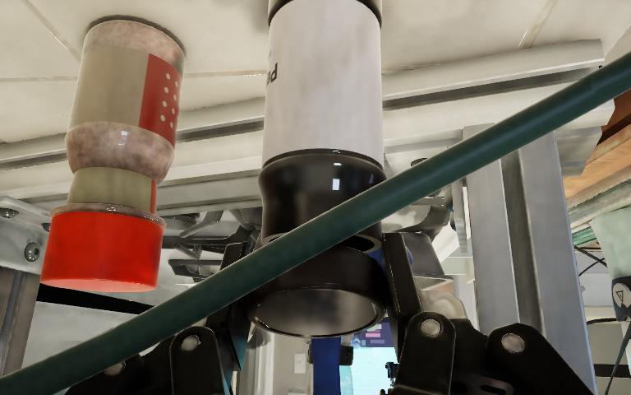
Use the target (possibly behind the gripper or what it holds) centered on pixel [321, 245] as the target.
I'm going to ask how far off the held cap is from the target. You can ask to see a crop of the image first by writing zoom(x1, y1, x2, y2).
zoom(240, 130, 480, 370)
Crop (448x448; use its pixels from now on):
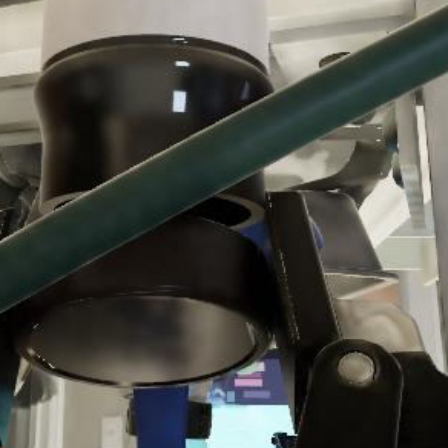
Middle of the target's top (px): (152, 215)
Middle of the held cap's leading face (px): (142, 272)
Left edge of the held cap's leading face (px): (17, 273)
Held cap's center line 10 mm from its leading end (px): (142, 325)
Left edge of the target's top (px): (38, 214)
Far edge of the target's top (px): (151, 236)
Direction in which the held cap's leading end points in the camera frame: [-0.01, -0.81, 0.59]
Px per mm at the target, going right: 5.6
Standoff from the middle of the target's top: 9.3 mm
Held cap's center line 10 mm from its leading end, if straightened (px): (141, 329)
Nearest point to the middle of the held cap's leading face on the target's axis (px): (152, 268)
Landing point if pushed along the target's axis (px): (142, 222)
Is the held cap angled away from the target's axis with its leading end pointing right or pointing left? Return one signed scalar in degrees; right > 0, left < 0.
-1
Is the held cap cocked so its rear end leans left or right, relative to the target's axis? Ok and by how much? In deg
1° right
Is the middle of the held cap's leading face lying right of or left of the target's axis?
Left
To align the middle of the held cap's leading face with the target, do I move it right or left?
Right
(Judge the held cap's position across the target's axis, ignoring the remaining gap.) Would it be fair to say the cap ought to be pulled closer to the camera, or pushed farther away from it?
pulled
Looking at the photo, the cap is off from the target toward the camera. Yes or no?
No
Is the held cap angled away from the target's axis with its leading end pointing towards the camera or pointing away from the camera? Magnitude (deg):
18° away
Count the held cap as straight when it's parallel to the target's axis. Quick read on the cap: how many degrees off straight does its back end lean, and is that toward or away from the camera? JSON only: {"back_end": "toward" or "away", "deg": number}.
{"back_end": "toward", "deg": 18}
